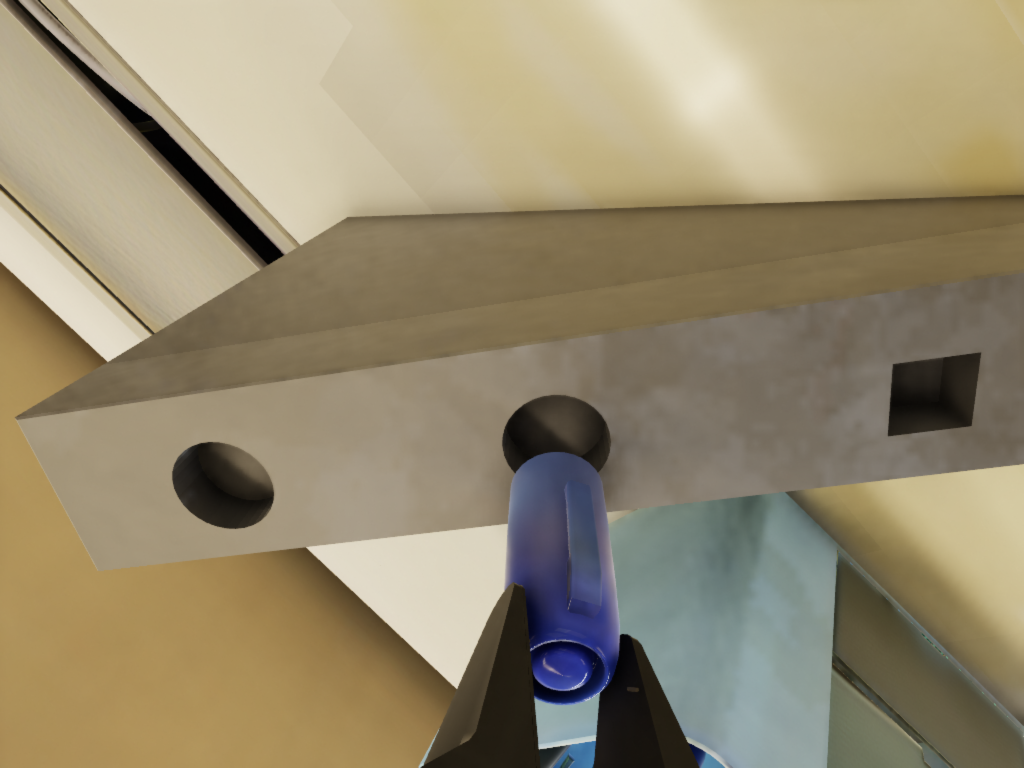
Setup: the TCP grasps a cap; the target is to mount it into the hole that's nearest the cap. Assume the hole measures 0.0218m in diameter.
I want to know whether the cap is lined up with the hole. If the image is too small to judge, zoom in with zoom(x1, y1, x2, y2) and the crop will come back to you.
zoom(350, 210, 850, 710)
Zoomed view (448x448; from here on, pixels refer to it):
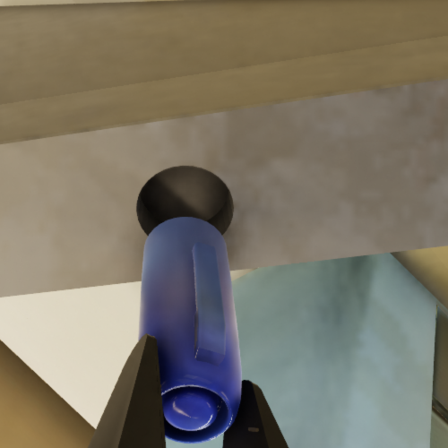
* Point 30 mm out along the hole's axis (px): [188, 293]
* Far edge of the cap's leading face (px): [186, 284]

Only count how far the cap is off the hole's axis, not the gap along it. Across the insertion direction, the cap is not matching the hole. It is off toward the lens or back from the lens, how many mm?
Back from the lens, 7.2 mm.

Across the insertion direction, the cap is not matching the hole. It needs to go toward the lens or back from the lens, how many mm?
Toward the lens, 7.2 mm.
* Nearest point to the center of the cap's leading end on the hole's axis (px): [185, 222]
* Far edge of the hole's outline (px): [186, 250]
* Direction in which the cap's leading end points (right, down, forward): [0.04, -0.41, 0.91]
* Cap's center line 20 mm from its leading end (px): [187, 310]
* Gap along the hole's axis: 5.6 mm
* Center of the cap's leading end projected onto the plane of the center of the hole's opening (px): [184, 237]

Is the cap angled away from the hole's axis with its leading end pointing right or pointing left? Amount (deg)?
0°
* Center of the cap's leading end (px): [185, 250]
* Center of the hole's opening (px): [184, 209]
